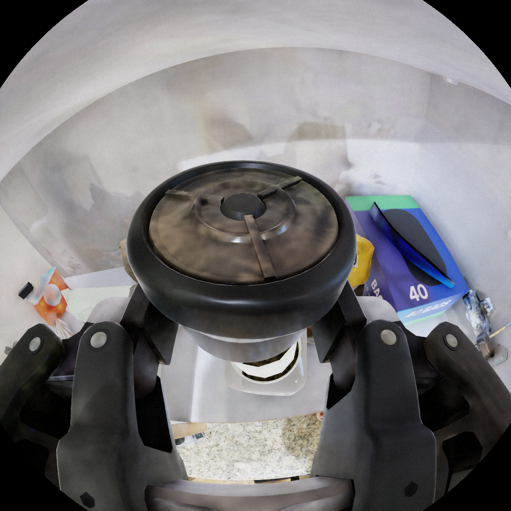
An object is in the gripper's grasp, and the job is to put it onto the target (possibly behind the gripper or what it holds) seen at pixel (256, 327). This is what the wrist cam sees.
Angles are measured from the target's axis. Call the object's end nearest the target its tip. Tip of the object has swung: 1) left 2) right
1

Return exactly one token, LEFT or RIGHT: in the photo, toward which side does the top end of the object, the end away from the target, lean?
RIGHT

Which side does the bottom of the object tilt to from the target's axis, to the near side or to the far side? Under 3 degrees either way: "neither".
neither

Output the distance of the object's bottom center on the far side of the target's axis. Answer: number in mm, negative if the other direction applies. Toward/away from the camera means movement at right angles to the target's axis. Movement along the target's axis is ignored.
0

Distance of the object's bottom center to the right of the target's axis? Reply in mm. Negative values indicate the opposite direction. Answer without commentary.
0
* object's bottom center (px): [245, 297]
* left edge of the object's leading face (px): [179, 312]
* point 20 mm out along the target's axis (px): [250, 311]
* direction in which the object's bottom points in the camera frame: [-0.02, 0.69, 0.73]
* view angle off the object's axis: 31.8 degrees
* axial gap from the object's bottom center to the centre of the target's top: 33 mm
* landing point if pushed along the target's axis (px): [256, 328]
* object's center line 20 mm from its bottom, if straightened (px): [233, 262]
